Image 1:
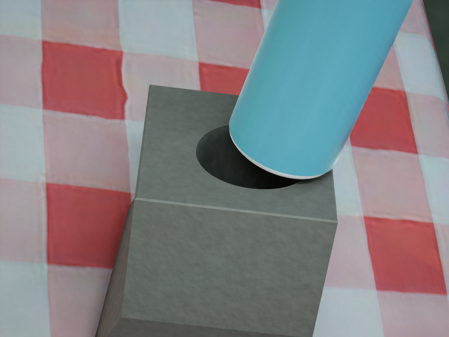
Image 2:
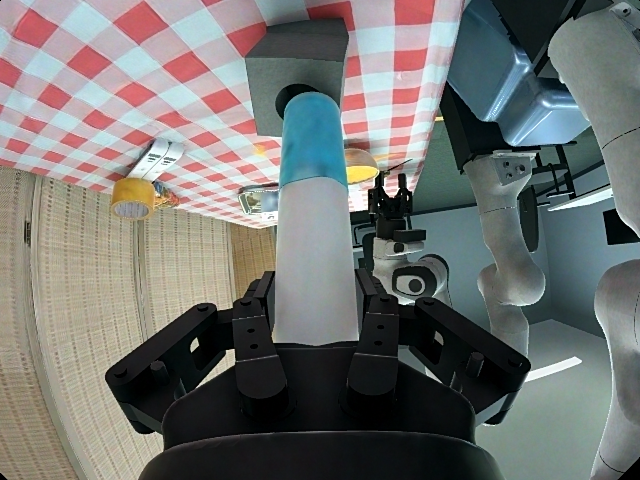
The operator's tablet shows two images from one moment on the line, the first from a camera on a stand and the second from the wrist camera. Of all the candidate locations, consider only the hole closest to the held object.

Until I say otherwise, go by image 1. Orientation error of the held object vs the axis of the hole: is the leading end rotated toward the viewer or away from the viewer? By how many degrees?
3° away
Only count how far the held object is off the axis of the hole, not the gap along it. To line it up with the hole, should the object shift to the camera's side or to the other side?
the camera's side
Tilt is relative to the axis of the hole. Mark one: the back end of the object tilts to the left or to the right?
right
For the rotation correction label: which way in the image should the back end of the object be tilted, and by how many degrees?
Left, 11°
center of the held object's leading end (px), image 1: (280, 145)
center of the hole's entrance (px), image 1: (252, 155)
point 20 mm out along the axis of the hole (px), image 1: (260, 113)
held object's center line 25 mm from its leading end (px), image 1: (301, 96)
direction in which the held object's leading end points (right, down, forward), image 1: [-0.30, 0.75, 0.59]
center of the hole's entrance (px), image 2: (301, 106)
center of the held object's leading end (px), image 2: (311, 111)
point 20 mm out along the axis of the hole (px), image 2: (296, 120)
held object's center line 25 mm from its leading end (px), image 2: (312, 131)
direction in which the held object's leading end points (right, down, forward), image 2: [-0.03, -0.91, 0.41]
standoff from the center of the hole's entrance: 6 mm
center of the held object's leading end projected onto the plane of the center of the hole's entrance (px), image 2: (313, 107)
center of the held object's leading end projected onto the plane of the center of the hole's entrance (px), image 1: (277, 158)
